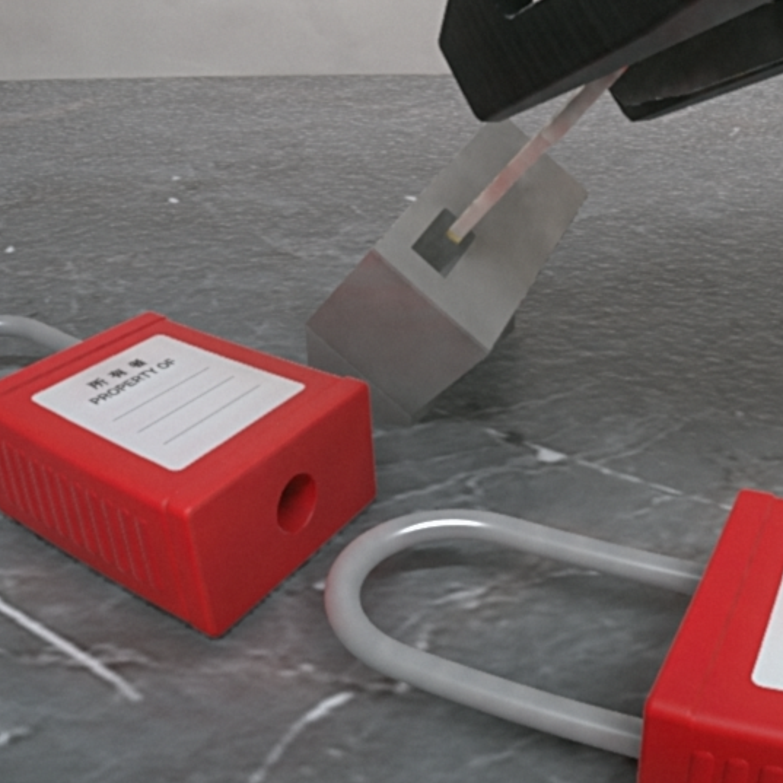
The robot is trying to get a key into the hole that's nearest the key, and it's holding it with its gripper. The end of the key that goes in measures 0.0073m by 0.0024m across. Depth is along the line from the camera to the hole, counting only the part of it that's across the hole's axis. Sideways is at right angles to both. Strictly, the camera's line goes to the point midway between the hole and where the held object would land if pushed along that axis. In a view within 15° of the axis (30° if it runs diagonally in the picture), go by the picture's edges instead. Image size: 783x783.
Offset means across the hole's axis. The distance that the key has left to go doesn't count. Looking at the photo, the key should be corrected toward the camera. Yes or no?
Yes
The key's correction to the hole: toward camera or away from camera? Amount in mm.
Toward camera, 1.9 mm.
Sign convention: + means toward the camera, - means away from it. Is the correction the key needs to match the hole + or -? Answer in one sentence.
The correction is +.
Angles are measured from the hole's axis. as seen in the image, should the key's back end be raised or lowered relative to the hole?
it should be lowered.
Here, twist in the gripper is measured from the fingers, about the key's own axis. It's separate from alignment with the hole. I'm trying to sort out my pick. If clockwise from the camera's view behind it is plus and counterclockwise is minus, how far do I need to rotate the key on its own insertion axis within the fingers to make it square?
31°
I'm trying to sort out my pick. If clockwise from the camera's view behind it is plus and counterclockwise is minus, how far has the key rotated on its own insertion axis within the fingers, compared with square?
-31°
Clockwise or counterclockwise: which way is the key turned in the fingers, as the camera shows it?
counterclockwise
